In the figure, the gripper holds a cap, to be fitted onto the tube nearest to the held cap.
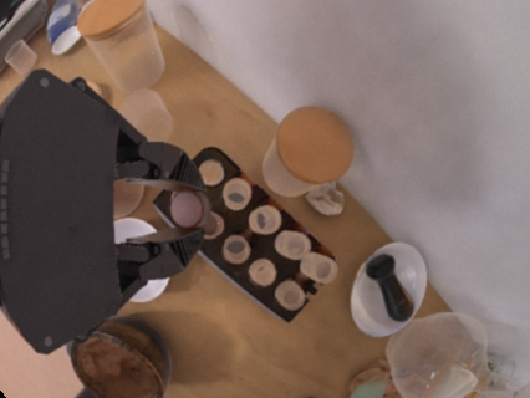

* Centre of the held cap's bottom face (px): x=194, y=208
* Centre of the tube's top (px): x=207, y=225
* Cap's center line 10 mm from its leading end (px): x=188, y=209
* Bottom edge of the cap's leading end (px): x=194, y=227
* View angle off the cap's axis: 24°
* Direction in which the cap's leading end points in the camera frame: [0.08, 0.06, 0.99]

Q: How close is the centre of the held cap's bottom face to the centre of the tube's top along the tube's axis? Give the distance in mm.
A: Hard to tell from nearly end-on: probably 17 to 41 mm. A side view would settle it.
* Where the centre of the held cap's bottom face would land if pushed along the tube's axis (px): x=200, y=211

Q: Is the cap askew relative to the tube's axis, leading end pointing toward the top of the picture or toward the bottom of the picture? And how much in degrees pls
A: 6° up

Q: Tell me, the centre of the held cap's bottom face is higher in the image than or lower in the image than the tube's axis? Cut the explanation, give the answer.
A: Higher

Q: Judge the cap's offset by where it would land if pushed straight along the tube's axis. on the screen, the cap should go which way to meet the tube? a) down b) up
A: a
